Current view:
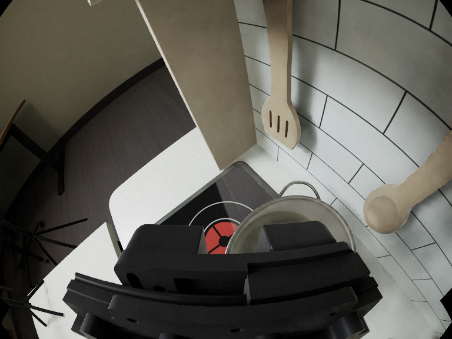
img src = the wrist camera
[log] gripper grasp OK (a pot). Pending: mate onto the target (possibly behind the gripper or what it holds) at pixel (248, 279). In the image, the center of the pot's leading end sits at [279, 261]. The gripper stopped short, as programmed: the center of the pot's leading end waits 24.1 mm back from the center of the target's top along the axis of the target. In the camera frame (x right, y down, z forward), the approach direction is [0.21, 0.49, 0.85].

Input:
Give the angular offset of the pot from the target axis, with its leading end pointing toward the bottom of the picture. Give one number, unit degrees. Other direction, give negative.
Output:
-9
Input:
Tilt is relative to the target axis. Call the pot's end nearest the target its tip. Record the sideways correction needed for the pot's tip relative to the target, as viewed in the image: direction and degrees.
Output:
Right, 14°
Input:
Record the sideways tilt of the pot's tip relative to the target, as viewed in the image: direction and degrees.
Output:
Left, 14°
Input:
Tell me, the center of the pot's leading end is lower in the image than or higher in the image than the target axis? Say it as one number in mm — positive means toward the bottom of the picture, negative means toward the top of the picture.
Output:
-17.9
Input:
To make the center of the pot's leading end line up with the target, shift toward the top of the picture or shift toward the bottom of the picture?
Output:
down
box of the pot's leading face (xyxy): [234, 218, 319, 303]
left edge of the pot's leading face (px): [234, 266]
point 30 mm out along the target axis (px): [245, 280]
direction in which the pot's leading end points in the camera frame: [-0.03, 0.37, 0.93]
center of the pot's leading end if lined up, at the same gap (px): [245, 280]
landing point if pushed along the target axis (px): [278, 262]
